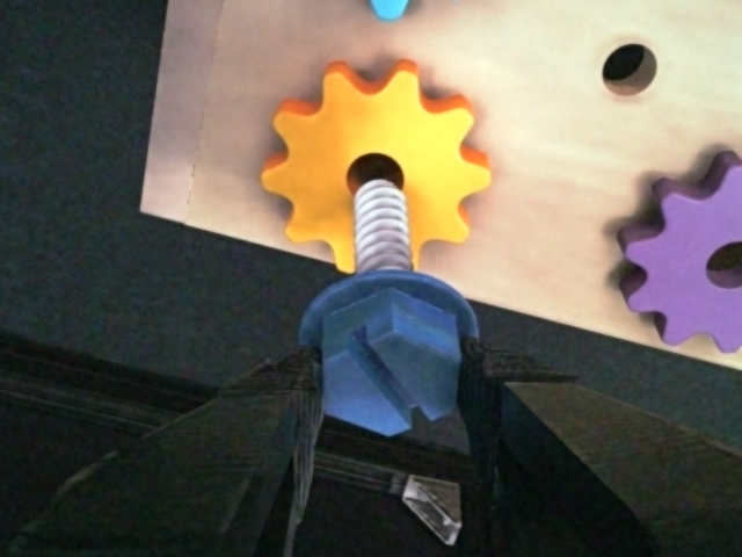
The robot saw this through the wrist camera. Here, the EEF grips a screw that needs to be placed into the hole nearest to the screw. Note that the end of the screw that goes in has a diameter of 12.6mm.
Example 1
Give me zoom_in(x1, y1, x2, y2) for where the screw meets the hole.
zoom_in(280, 160, 520, 400)
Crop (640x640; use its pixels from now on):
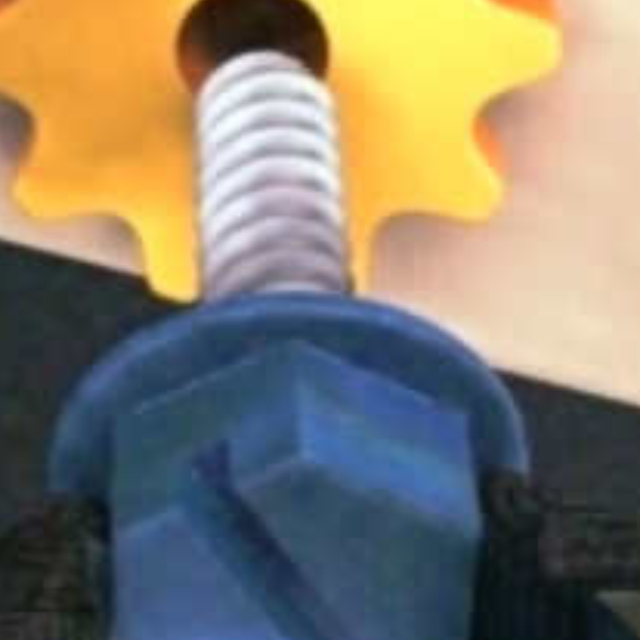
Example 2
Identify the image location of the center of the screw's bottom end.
[257, 102]
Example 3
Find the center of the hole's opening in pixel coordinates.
[252, 53]
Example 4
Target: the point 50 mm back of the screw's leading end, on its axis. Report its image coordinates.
[279, 509]
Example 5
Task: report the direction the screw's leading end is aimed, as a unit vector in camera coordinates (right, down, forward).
[-0.03, -0.65, 0.76]
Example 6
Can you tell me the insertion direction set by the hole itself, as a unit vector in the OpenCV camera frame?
[0.05, -0.53, 0.85]
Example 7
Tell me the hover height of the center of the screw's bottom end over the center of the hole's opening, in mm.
1.3 mm
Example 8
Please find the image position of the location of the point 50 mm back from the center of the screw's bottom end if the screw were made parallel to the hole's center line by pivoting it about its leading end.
[228, 427]
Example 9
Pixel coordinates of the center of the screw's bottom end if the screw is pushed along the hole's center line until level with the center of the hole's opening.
[258, 96]
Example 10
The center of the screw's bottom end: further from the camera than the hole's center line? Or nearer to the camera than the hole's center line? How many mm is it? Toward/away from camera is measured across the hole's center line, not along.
further, 4.1 mm
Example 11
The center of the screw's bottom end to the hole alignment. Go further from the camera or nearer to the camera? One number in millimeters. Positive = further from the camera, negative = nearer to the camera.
-4.1
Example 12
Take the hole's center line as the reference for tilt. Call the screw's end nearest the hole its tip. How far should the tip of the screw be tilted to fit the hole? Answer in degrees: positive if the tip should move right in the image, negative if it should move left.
+5°
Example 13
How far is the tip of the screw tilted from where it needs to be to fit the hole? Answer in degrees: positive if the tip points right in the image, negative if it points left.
-5°
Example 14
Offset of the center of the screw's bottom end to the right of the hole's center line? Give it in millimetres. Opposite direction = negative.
0.9
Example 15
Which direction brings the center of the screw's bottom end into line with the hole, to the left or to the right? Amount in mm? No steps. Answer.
left, 0.9 mm
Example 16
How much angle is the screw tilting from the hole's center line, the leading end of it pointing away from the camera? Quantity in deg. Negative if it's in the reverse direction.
-8
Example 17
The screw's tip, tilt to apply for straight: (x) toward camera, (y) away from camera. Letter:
y
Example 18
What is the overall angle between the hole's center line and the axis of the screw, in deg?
9°
